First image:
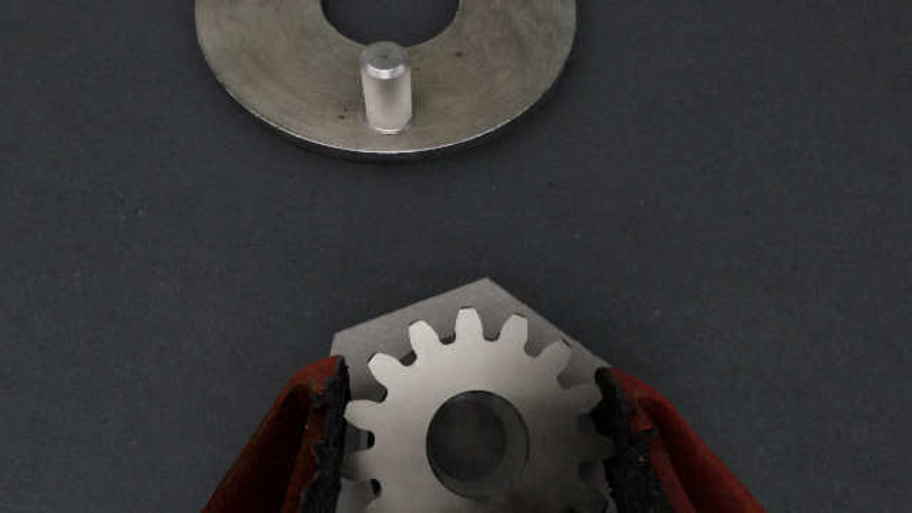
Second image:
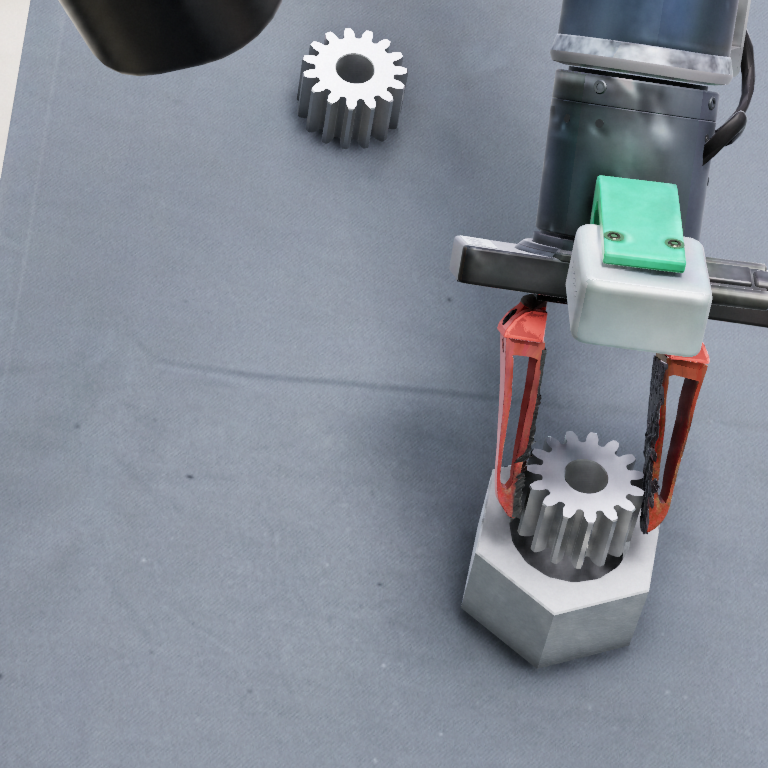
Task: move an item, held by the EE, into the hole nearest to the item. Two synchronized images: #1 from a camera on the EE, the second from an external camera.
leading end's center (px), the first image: [467, 439]
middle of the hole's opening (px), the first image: [468, 439]
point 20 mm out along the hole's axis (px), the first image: [477, 425]
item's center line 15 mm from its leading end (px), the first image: [473, 441]
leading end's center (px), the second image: [573, 522]
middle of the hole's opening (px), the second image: [570, 529]
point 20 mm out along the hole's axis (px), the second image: [579, 499]
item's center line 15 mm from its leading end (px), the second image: [580, 495]
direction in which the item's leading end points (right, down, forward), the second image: [-0.13, 0.67, 0.73]
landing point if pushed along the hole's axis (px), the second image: [571, 528]
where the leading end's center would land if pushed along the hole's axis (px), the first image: [466, 441]
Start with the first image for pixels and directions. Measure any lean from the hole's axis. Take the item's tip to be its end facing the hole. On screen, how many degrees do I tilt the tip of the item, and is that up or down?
8°, down
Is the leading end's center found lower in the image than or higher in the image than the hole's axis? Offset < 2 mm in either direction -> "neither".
neither
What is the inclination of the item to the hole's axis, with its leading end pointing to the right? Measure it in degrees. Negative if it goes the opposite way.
1
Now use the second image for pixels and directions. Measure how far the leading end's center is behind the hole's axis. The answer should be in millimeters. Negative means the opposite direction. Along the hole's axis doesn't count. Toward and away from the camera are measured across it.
1
